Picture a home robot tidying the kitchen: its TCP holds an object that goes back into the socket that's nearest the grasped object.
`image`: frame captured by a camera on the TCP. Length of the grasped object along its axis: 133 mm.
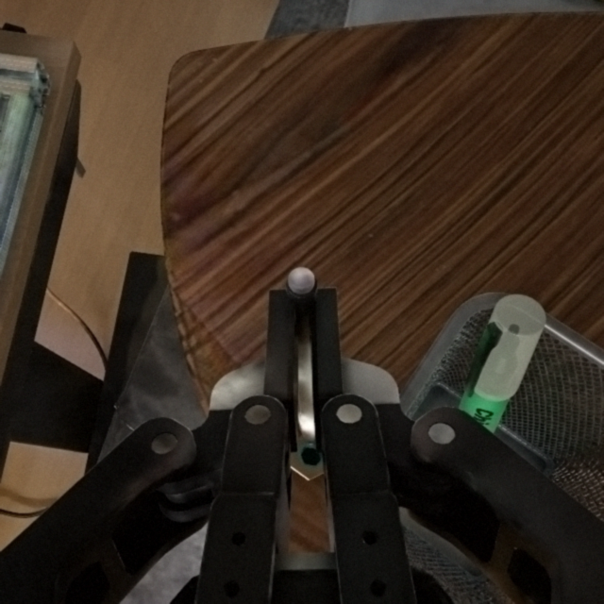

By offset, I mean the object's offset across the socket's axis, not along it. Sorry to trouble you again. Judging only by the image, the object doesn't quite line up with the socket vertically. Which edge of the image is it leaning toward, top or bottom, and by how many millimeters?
Top, 5 mm
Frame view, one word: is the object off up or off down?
up
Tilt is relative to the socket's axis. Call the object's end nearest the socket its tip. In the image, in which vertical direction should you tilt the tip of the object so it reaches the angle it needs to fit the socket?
Up
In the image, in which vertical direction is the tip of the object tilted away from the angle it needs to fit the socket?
Down
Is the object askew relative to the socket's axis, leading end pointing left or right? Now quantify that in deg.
2° right
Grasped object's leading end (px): [310, 441]
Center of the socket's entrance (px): [311, 454]
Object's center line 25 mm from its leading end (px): [309, 422]
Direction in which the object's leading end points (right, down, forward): [0.03, 0.48, 0.88]
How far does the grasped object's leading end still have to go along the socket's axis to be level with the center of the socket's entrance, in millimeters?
Unclear when looking along the axis: roughly 0 to 7 mm. A side view would help.
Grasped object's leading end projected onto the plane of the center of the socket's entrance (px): [310, 442]
